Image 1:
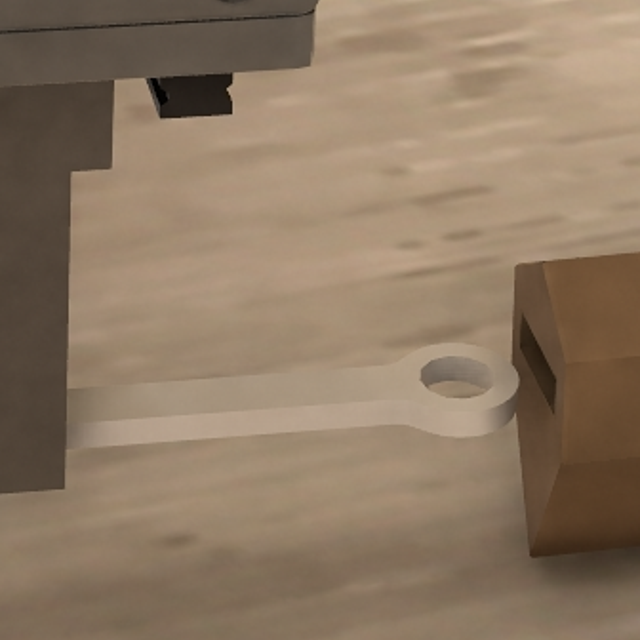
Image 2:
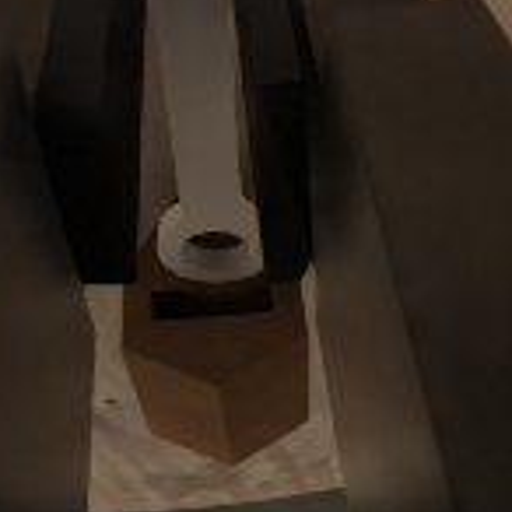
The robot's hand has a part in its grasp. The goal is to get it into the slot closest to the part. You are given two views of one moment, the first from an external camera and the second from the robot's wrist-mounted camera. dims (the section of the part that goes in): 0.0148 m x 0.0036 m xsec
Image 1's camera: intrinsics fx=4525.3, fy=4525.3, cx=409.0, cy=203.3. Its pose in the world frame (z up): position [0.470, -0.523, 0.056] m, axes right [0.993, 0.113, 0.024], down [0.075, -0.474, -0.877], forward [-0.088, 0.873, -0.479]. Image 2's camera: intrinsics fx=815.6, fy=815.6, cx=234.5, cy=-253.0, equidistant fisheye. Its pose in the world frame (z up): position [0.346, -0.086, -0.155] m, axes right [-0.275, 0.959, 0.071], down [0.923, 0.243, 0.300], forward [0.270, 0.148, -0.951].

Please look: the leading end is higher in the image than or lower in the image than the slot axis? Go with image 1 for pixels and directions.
Lower
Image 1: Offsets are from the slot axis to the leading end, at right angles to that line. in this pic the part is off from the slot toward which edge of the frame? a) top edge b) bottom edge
b
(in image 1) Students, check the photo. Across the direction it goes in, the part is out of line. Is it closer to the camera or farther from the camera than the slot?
Farther
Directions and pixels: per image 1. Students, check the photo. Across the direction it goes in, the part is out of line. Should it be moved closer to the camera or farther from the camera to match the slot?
Closer
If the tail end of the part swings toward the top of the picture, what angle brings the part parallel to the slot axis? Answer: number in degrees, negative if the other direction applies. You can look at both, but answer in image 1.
-1
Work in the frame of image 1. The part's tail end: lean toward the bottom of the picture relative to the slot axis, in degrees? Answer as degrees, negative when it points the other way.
-1
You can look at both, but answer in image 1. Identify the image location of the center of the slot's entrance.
[537, 363]
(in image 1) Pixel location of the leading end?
[516, 385]
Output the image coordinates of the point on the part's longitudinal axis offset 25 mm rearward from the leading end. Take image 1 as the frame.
[312, 401]
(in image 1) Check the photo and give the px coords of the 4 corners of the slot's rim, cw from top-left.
[521, 311], [556, 379], [554, 416], [520, 347]
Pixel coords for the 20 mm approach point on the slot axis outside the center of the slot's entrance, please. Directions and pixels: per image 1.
[374, 379]
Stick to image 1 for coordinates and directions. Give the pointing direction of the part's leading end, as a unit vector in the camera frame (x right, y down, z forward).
[0.98, -0.07, 0.21]
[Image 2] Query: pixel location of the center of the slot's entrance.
[211, 302]
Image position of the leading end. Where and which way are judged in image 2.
[219, 272]
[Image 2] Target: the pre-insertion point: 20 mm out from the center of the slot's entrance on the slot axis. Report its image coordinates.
[197, 212]
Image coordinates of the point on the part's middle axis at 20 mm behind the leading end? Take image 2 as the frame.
[208, 180]
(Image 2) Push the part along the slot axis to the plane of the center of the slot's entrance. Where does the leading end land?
[220, 280]
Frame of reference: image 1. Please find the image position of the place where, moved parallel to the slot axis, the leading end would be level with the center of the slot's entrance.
[533, 383]
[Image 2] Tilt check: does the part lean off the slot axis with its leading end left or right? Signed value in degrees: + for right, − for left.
-1
